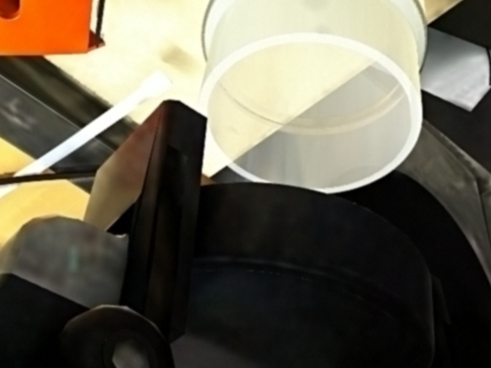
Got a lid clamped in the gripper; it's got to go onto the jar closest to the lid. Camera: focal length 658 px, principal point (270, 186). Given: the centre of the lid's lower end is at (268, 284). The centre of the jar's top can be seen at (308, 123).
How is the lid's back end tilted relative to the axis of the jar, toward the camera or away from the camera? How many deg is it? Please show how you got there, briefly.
If it were straight, the lid would be seen about 59° from end-on
It's seen about 58° from end-on
Its back end leans 59 - 58 = 1° toward the camera, so its leading end points away from the camera
Final answer: 1° toward
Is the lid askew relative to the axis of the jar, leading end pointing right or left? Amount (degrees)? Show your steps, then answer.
Leading end at (268, 284)
10 mm back along its center line: (261, 340)
If it were straight, that would be at (262, 341)
The difference has a component of 1.2 px left
At about 6.63 px/mm, that's 1.2 / 6.63 = 0.2 mm
Its back end leans asin(0.2 / 10) = 1° that way, so its leading end points right
Final answer: 1° right
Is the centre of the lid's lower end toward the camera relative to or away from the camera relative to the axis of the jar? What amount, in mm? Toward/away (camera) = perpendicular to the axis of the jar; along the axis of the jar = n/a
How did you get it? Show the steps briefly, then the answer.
Leading end at (268, 284), jar at (308, 123)
Gap along the axis ≈ 30.9 mm
Pushed straight on, it lands at (282, 144)
Its miss has a component of 22.5 px away from the camera
Scale that way ≈ 3.75 px/mm
Offset = 22.5 / 3.75 = 6.0 mm
Final answer: 6.0 mm away
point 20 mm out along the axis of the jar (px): (302, 210)
